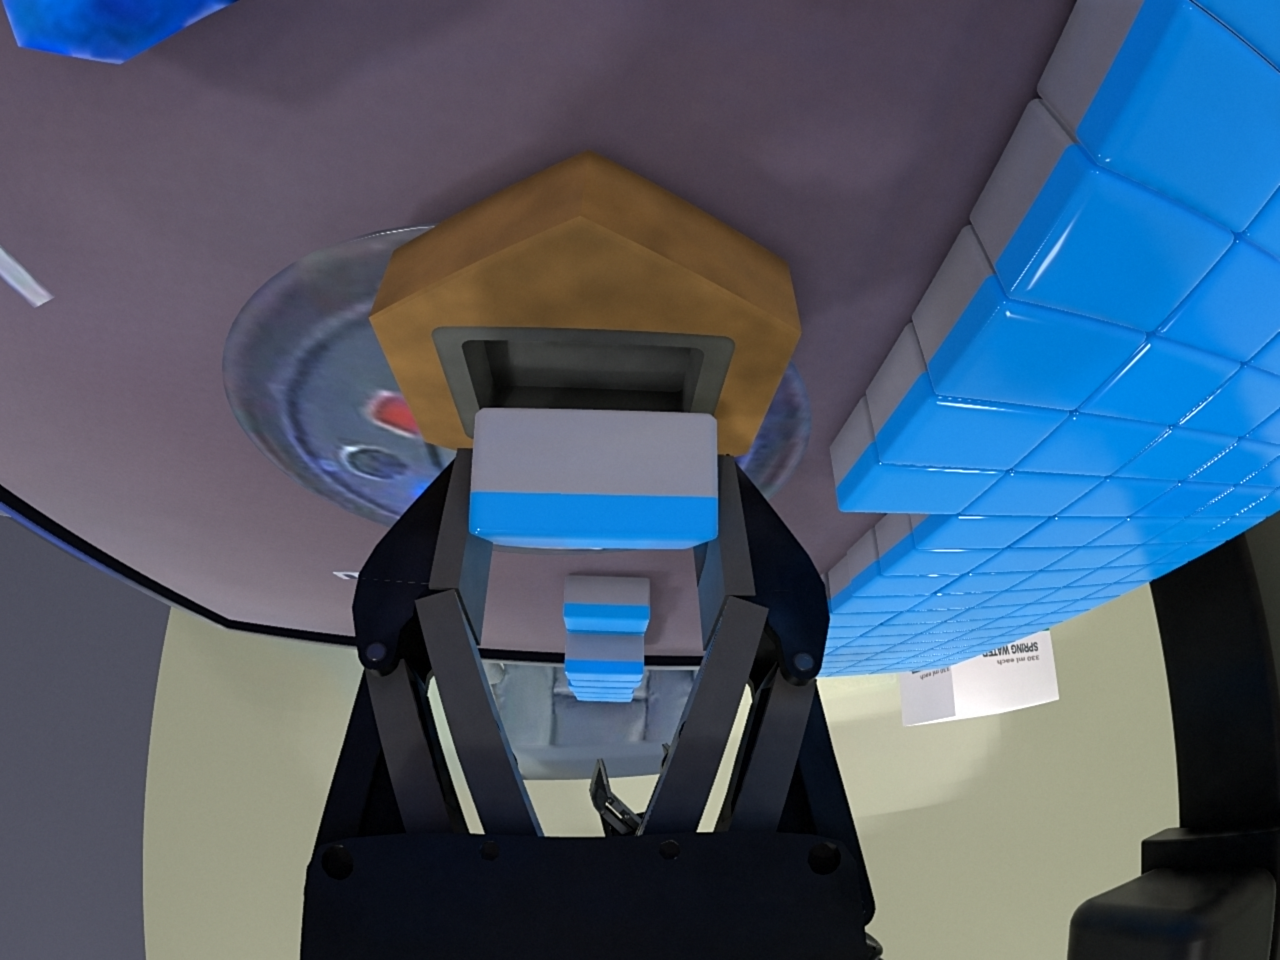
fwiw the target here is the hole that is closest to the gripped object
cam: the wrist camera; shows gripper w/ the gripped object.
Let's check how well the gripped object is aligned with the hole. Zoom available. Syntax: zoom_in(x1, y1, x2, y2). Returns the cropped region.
zoom_in(250, 160, 820, 730)
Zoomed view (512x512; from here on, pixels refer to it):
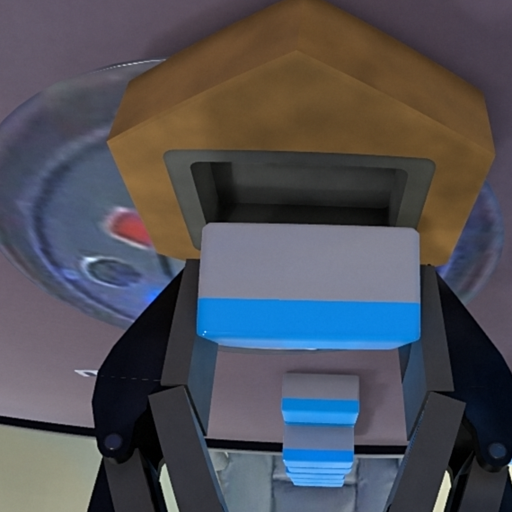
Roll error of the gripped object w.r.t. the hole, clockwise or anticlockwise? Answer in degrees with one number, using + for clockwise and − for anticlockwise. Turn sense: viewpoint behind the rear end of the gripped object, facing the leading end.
1
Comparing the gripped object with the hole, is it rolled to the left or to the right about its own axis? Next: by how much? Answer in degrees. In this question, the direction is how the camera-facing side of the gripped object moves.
1° right
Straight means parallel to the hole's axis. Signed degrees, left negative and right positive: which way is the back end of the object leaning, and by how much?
+2°
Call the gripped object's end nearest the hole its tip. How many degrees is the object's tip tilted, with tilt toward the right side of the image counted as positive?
-2°
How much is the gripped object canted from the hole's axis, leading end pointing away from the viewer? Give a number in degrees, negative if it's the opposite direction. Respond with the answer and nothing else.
-17
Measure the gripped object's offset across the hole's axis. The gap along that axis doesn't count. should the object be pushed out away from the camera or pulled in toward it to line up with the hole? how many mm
pushed out away from the camera, 2.5 mm
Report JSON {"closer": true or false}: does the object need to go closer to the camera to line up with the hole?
{"closer": false}
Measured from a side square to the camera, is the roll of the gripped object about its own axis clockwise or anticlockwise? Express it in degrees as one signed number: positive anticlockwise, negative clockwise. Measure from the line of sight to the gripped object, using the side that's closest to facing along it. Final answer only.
0
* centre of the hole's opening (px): x=299, y=210
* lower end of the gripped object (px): x=310, y=242
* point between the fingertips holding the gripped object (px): x=309, y=286
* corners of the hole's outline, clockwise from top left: x=188, y=161, x=409, y=169, x=389, y=251, x=212, y=244
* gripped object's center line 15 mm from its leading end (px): x=309, y=299
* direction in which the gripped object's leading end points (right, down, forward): [0.01, -0.99, 0.17]
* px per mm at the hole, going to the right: 3.6
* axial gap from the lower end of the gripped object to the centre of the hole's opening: 11.8 mm
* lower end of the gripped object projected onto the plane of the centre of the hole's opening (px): x=312, y=206
